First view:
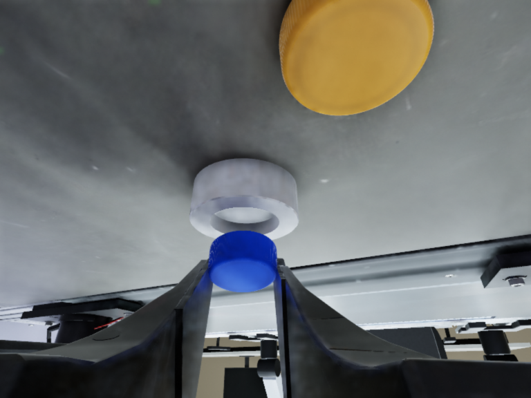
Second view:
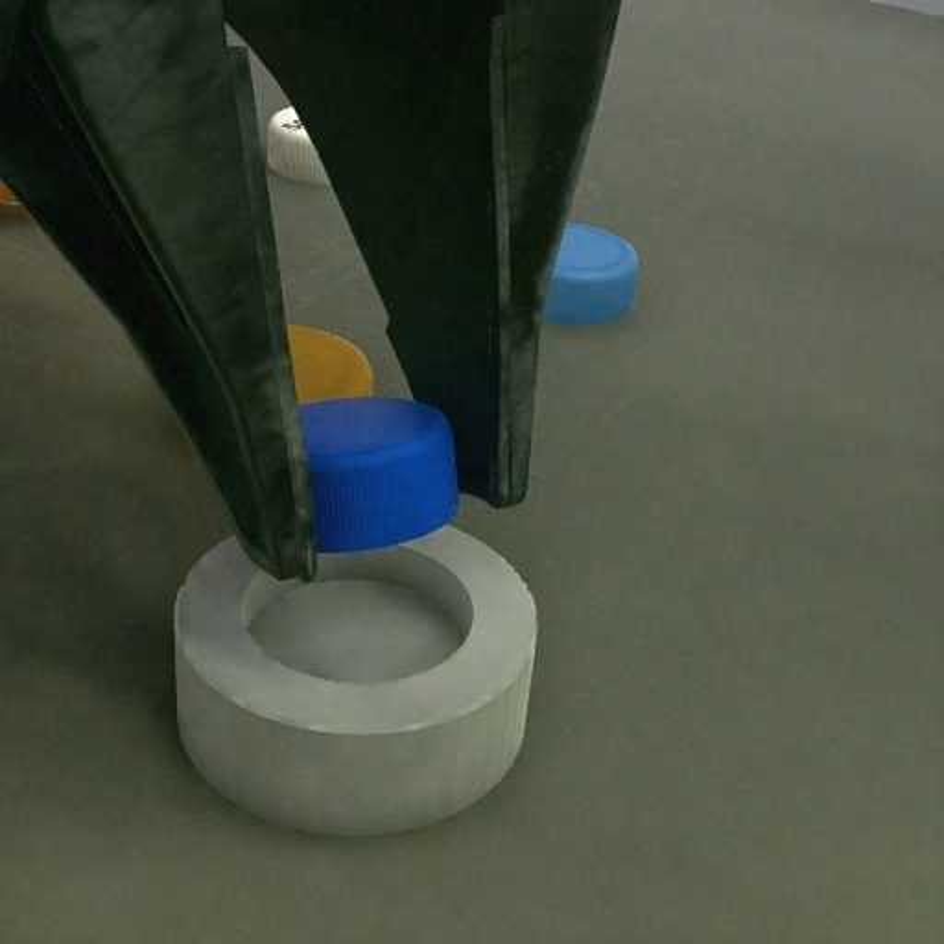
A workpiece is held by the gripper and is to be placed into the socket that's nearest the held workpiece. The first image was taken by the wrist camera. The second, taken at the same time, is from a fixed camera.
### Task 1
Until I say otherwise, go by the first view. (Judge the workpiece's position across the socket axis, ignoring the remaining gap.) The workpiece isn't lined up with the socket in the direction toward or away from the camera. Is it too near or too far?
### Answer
Too near
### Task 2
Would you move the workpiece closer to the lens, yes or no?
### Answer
No
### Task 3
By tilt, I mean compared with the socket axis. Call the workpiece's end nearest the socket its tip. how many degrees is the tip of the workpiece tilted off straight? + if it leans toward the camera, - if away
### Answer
-16°
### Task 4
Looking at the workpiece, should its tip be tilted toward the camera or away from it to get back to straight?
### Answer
toward
